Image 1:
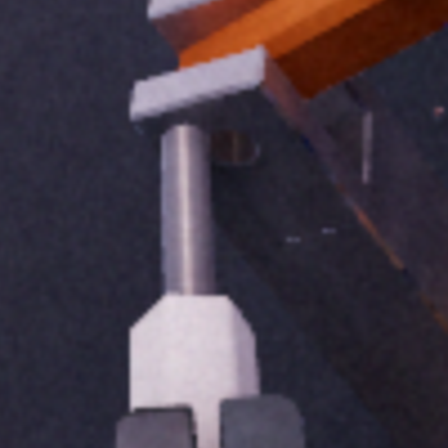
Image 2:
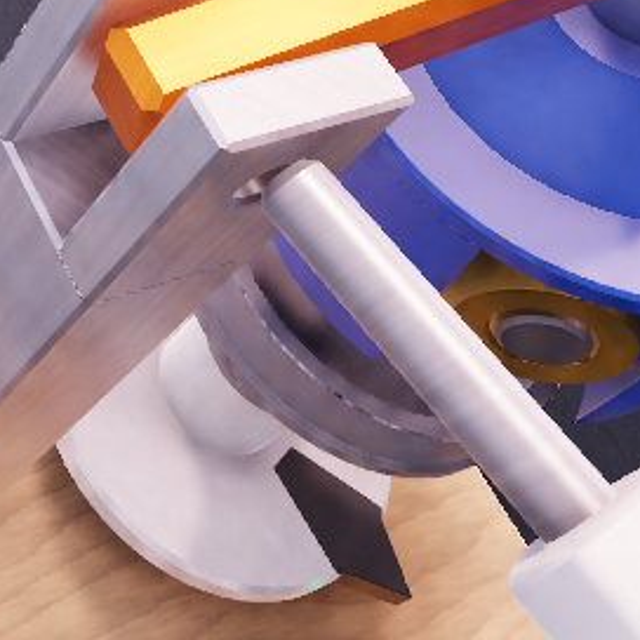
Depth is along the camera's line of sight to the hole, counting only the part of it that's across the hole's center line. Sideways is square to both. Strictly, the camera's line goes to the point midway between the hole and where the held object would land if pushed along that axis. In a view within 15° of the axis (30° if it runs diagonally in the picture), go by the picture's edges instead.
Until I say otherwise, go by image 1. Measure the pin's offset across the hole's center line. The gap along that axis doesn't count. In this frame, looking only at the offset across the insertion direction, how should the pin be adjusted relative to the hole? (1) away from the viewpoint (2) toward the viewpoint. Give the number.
1

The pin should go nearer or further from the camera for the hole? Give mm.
Further, 3 mm.

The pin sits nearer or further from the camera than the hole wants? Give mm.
Nearer, 3 mm.

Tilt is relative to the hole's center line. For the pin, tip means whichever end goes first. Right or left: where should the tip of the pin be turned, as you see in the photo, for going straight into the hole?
right

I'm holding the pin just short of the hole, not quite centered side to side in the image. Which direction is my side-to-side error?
Leftward.

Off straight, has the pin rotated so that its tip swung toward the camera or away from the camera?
Away from the camera
